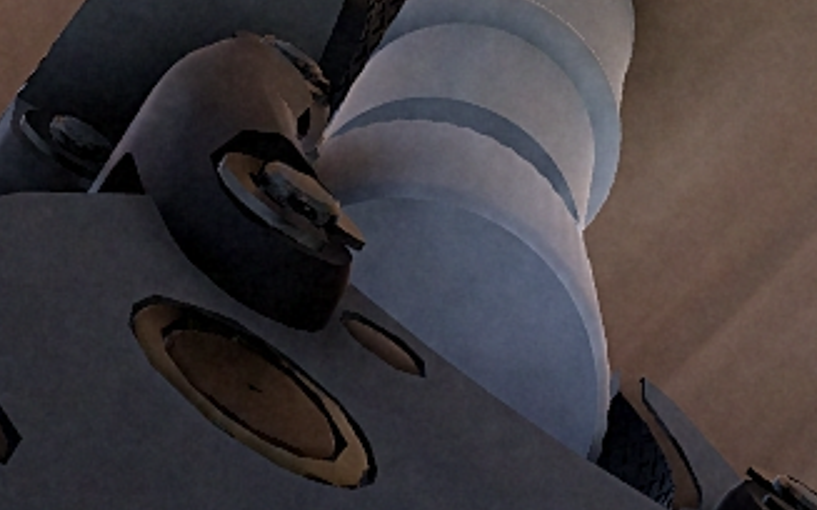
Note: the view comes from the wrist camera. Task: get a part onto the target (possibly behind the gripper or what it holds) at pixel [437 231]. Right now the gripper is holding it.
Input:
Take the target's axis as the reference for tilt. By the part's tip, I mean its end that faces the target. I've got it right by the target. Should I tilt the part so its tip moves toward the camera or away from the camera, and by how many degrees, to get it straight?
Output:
Tip toward the camera, 13°
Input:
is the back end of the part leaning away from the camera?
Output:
no
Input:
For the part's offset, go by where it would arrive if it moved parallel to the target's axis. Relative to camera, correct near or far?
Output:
Far
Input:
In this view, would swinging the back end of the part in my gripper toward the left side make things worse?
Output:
No
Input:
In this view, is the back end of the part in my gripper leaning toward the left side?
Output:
No
